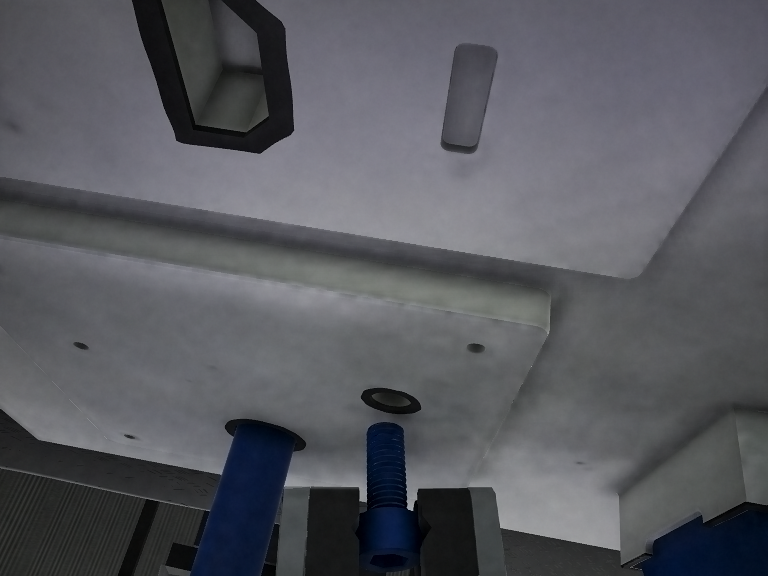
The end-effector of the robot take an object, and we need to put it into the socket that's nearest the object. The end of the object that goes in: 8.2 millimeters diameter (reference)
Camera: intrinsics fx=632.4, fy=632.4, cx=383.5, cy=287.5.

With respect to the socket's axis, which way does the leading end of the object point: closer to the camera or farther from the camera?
farther

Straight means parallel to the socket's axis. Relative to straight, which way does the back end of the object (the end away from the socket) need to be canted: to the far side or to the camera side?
Far side

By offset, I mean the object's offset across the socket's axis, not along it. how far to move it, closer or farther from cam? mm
closer, 7.7 mm

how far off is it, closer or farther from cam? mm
farther, 7.7 mm

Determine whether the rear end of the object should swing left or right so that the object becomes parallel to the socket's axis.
left

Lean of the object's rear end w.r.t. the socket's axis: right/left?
right

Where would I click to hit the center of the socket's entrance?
(390, 401)

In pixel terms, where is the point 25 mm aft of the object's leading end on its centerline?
(388, 545)

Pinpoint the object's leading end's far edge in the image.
(384, 440)

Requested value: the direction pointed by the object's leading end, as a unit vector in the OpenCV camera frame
[-0.02, -0.73, 0.68]

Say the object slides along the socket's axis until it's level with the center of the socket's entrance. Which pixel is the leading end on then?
(388, 415)
